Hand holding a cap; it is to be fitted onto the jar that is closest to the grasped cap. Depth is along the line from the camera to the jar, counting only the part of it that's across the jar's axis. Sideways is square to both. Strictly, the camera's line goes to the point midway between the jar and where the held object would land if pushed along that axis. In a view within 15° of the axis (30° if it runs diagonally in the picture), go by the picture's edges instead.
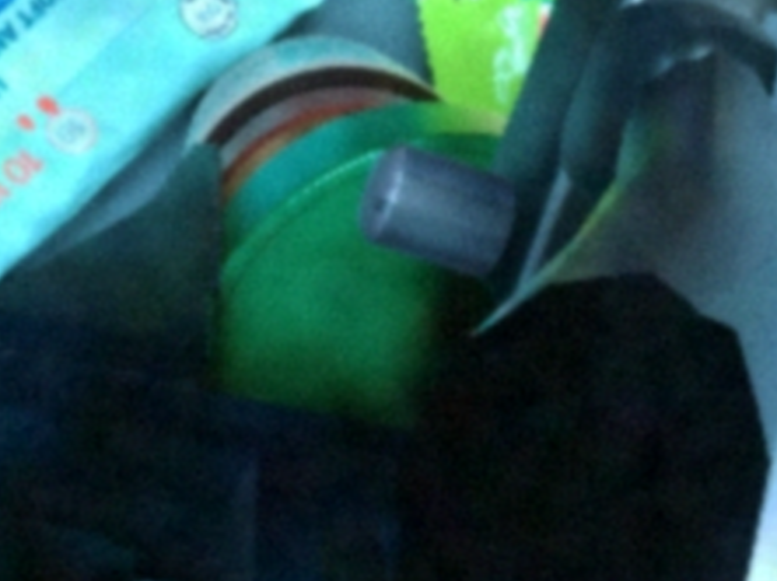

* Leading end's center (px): (417, 328)
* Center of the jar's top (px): (357, 262)
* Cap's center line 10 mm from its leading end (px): (433, 357)
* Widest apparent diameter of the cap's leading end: 465 px
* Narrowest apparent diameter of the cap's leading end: 420 px
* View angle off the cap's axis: 26°
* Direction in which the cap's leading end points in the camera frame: [-0.23, -0.16, 0.96]
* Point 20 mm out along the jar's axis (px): (375, 305)
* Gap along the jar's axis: 35.2 mm
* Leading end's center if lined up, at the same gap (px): (392, 345)
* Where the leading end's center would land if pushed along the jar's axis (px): (378, 249)

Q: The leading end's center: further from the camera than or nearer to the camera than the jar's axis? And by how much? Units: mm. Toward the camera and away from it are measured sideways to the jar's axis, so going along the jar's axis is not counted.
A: Nearer, 0.6 mm

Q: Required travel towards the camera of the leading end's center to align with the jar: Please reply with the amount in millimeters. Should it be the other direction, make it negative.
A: -0.6
